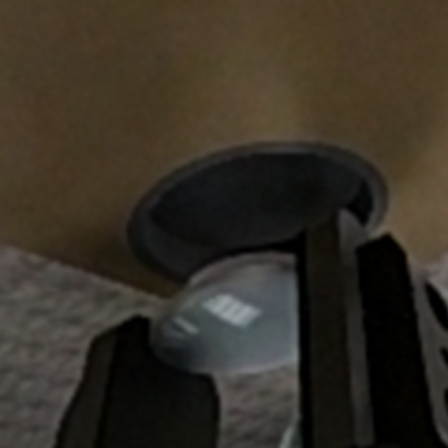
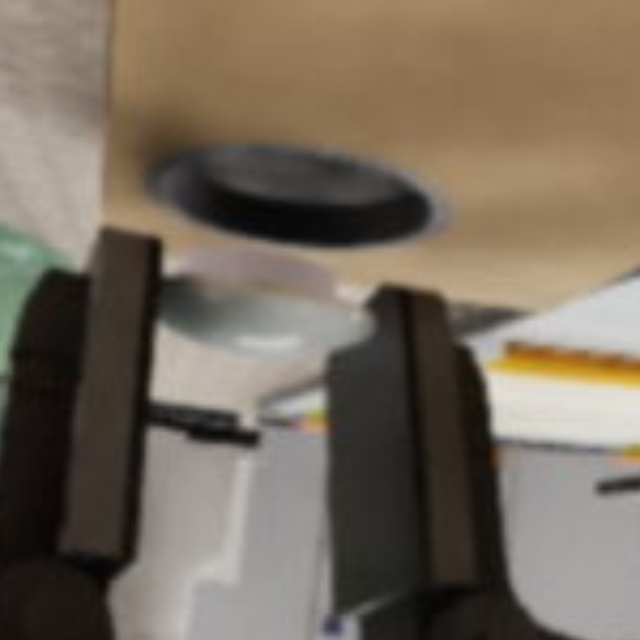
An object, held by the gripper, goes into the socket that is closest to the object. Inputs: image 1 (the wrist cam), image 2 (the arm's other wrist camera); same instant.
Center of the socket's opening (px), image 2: [297, 205]
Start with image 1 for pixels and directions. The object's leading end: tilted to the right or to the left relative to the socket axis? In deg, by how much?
Left, 1 degree
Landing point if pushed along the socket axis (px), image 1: [242, 233]
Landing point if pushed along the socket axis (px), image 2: [268, 199]
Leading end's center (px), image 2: [259, 268]
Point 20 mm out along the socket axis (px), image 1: [281, 345]
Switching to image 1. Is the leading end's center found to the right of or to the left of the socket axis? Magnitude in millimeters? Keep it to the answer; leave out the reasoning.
Left, 3.1 mm
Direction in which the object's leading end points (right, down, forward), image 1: [-0.22, -0.75, 0.63]
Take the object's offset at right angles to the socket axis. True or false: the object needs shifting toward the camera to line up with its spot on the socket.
True
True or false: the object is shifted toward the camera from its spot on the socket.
False
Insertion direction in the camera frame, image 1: [-0.20, -0.73, 0.65]
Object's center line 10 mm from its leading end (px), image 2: [248, 349]
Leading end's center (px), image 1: [249, 286]
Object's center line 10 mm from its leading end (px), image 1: [260, 351]
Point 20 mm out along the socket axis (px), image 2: [278, 361]
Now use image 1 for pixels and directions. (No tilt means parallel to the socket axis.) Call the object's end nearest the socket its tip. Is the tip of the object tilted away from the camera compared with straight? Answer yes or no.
no
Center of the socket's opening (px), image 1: [261, 222]
